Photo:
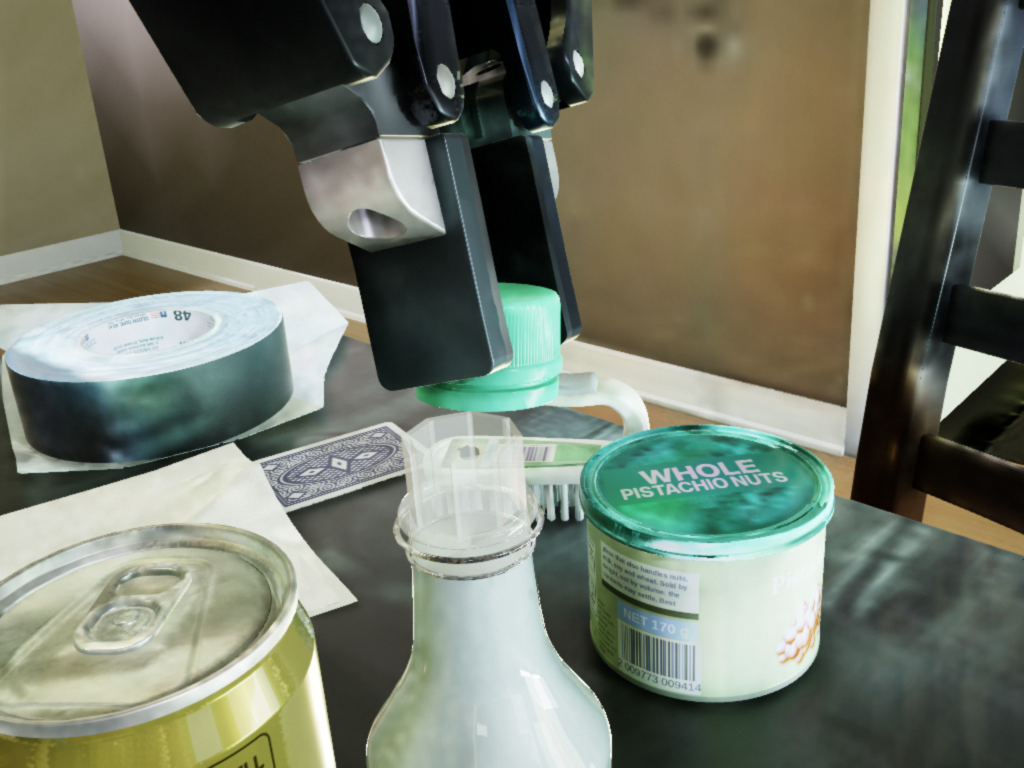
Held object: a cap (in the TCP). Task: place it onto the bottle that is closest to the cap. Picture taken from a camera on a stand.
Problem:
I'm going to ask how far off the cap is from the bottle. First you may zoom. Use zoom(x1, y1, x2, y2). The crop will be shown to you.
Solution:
zoom(310, 270, 590, 550)
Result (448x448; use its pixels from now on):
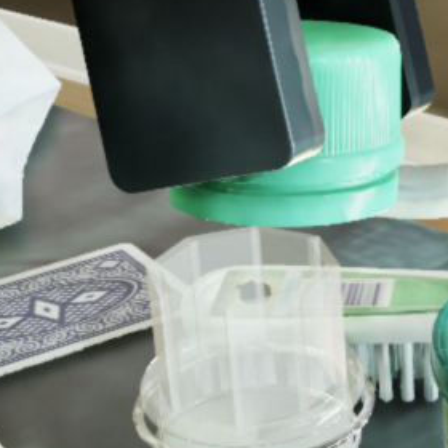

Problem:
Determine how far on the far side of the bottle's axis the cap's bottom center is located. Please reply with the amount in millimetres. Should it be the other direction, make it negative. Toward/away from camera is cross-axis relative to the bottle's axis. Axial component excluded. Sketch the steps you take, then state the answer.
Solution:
Bottom at [283, 198], bottle at [242, 265]
Gap along the axis ≈ 4.9 mm
Pushed straight on, it lands at [286, 239]
Its miss has a component of 22.0 px to the far side
Scale that way ≈ 3.83 px/mm
Offset = 22.0 / 3.83 = 5.7 mm
Final answer: 5.7

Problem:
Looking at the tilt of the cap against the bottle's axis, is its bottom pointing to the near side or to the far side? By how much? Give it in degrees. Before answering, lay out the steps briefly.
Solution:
Bottom at [283, 198]
10 mm back along its center line: [283, 109]
If it were straight, that would be at [276, 113]
The difference has a component of 4.9 px to the far side
At about 3.16 px/mm, that's 4.9 / 3.16 = 1.6 mm
Its top leans asin(1.6 / 10) = 9° that way, so its bottom points to the near side
Final answer: 9 degrees to the near side

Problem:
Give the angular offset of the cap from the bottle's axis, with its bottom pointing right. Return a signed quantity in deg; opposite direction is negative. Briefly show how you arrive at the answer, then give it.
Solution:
Bottom at [283, 198]
10 mm back along its center line: [283, 109]
If it were straight, that would be at [276, 113]
The difference has a component of 6.9 px right
At about 9.27 px/mm, that's 6.9 / 9.27 = 0.7 mm
Its top leans asin(0.7 / 10) = 4° that way, so its bottom points left
Final answer: -4
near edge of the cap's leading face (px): [288, 228]
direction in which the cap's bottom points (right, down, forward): [0.00, 0.97, 0.23]
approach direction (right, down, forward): [0.06, 0.92, 0.38]
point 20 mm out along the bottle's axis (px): [226, 90]
